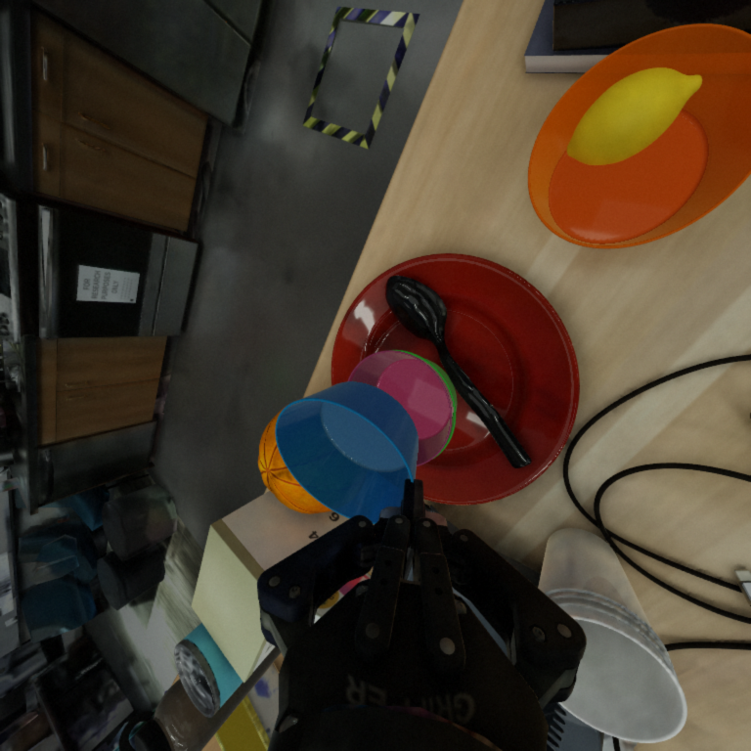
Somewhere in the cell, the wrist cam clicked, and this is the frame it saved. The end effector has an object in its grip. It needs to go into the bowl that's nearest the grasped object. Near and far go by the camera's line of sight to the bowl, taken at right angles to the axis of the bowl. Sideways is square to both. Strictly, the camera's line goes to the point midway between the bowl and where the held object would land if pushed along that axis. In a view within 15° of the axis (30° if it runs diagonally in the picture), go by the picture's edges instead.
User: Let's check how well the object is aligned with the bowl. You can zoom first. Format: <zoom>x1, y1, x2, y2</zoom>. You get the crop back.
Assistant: <zoom>310, 300, 520, 510</zoom>
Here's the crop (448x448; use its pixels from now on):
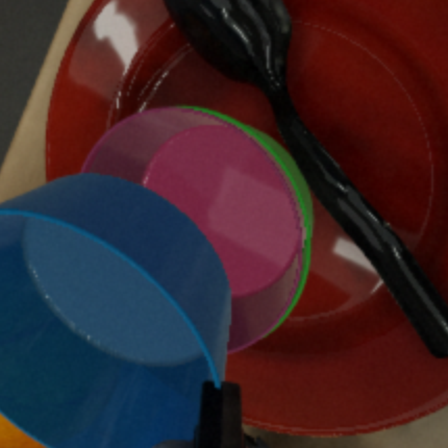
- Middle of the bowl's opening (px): (175, 234)
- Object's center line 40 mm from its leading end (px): (72, 338)
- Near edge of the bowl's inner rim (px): (278, 176)
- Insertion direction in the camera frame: [0.51, -0.15, 0.85]
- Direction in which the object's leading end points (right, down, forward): [0.43, -0.46, 0.78]
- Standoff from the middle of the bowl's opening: 42 mm
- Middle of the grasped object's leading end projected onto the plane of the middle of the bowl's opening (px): (169, 245)

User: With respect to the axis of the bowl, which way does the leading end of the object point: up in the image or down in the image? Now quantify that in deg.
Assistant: Up, 17 degrees

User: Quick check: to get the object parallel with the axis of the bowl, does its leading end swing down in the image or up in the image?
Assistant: Down

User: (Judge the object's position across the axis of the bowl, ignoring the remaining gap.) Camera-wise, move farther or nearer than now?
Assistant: Nearer

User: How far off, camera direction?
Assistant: 6 mm too far from the camera.
